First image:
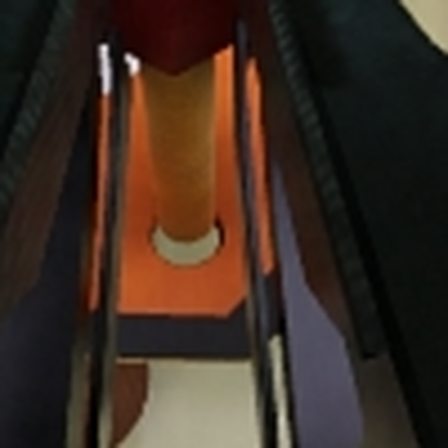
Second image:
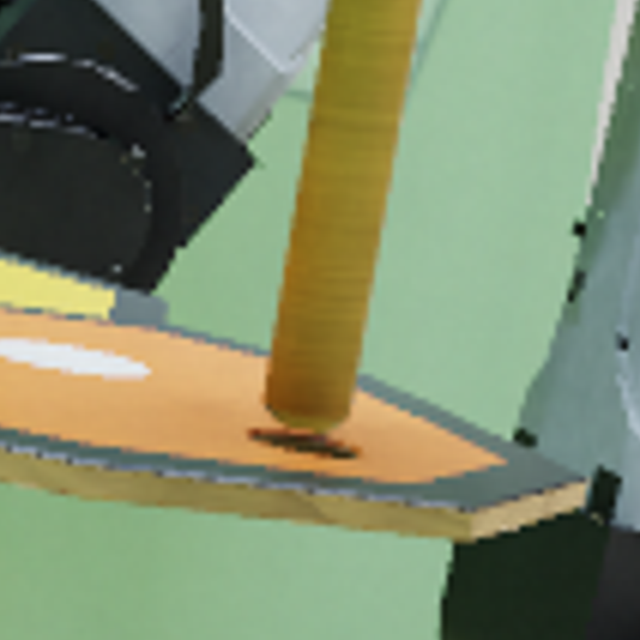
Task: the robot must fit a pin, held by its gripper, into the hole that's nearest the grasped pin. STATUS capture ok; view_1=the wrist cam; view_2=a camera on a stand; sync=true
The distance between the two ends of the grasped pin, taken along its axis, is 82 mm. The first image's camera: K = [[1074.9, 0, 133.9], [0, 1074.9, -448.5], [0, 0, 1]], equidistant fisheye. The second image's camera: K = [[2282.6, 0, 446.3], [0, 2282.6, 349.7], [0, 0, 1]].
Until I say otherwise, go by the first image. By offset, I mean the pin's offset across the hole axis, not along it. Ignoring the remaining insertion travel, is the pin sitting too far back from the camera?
Yes.
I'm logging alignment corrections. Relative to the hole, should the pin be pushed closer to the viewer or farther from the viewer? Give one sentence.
It should be pushed closer to the viewer.
